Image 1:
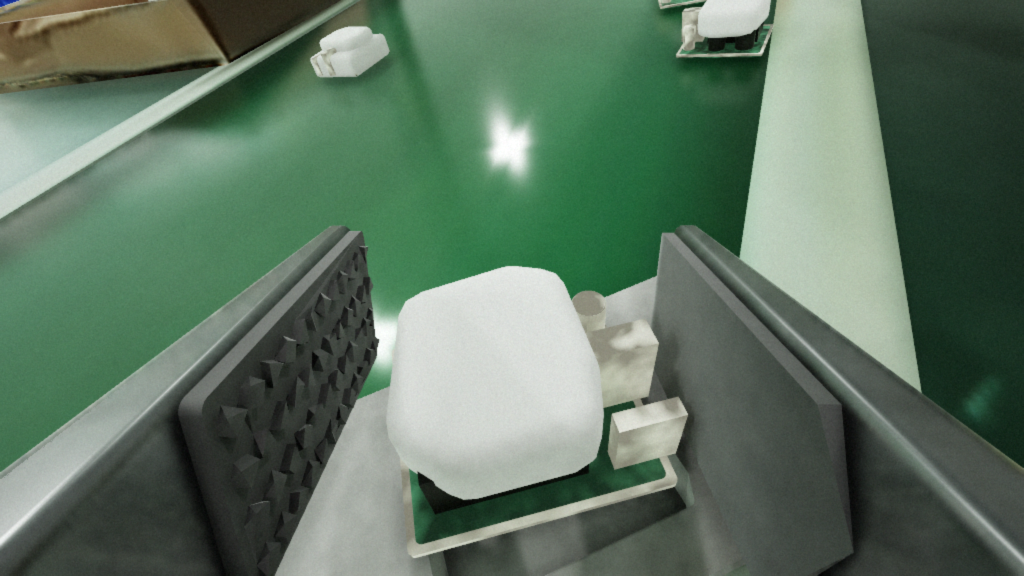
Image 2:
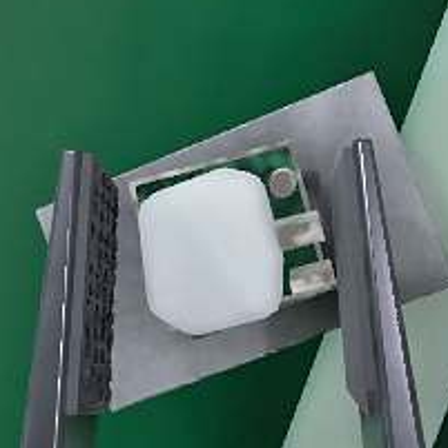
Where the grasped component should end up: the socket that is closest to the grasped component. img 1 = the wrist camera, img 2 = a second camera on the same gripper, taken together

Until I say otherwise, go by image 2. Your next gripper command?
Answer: Tilt the grasped component's back end 6.4° left and 3.0° toward the top of the picture, pivoting on its leading end. Twist it 7.4° counterclockwise, as seen from its back end. Shift the grasped component 3 mm toward the bottom of the picture. Then push it straight in.
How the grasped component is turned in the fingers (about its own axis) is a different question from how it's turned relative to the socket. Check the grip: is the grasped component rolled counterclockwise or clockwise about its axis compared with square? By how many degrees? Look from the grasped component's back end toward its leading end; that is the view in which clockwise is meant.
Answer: counterclockwise, 13.0°
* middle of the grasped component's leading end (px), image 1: (522, 411)
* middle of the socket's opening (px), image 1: (531, 451)
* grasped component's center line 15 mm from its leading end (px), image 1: (514, 361)
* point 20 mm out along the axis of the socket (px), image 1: (509, 387)
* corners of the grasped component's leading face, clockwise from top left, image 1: (393, 354), (601, 304), (687, 484), (410, 561)
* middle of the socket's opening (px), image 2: (241, 241)
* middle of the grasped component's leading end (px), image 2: (233, 234)
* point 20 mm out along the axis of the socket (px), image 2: (223, 253)
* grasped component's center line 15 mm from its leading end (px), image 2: (226, 246)
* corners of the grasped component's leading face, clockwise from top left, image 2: (129, 181), (298, 137), (337, 286), (170, 329)
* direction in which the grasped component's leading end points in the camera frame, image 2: [0.00, -0.05, 1.00]
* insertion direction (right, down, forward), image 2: [0.11, 0.00, 0.99]
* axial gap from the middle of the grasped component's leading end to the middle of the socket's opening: 9 mm
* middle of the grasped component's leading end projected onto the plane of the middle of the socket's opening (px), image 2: (240, 230)
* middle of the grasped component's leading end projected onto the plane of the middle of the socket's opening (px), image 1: (530, 436)
